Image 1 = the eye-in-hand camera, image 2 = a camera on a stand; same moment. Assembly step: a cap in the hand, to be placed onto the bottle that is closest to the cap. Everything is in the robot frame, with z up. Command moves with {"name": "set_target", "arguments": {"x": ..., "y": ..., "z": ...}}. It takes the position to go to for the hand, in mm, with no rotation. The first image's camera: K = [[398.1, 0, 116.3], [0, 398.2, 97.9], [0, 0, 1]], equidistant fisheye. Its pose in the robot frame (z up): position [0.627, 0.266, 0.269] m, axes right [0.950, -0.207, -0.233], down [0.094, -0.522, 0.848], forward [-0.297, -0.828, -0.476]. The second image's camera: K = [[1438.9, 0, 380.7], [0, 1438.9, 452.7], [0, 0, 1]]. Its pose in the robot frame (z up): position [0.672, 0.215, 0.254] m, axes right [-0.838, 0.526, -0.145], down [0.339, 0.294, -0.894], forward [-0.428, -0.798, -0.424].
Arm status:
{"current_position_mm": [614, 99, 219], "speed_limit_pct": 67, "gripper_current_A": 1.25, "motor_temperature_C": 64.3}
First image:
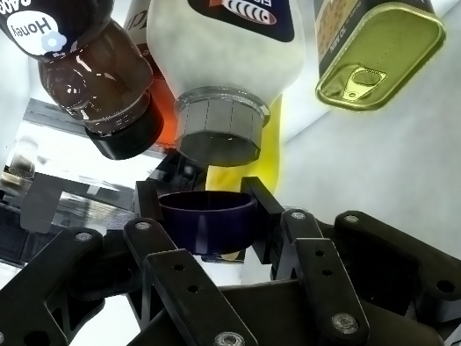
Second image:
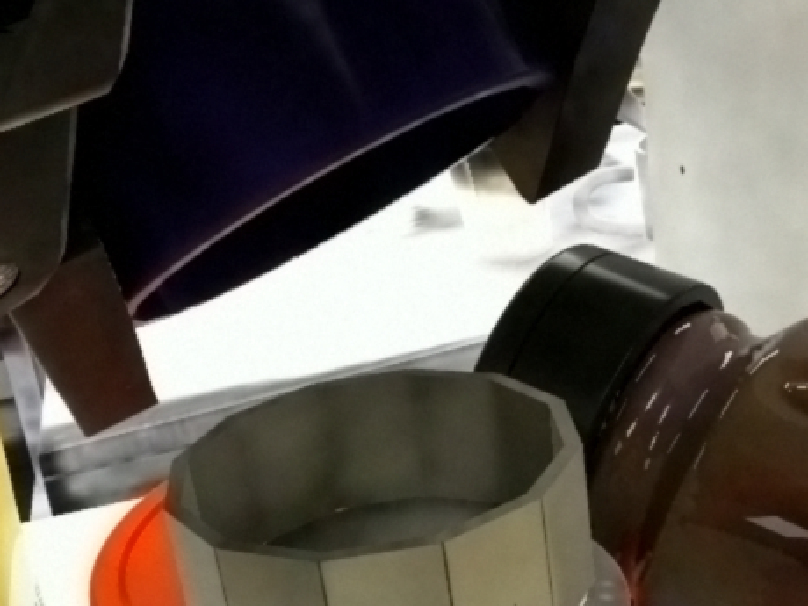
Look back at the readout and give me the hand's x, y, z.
[614, 99, 219]
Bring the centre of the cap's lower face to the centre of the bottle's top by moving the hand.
{"name": "set_target", "arguments": {"x": 616, "y": 102, "z": 199}}
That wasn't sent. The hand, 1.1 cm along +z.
{"name": "set_target", "arguments": {"x": 614, "y": 99, "z": 230}}
